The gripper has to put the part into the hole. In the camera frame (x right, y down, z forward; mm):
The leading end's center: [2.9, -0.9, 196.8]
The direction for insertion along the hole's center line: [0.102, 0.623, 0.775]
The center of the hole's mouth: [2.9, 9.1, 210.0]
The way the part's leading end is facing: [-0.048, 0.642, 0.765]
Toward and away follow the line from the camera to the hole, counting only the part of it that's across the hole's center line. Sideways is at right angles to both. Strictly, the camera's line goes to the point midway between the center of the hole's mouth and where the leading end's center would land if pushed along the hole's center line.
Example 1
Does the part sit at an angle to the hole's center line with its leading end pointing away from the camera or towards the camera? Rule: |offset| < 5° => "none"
none
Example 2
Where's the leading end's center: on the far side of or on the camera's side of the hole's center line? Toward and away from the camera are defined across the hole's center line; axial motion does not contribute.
camera's side
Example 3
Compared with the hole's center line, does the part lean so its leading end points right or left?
left
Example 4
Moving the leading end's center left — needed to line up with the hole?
yes
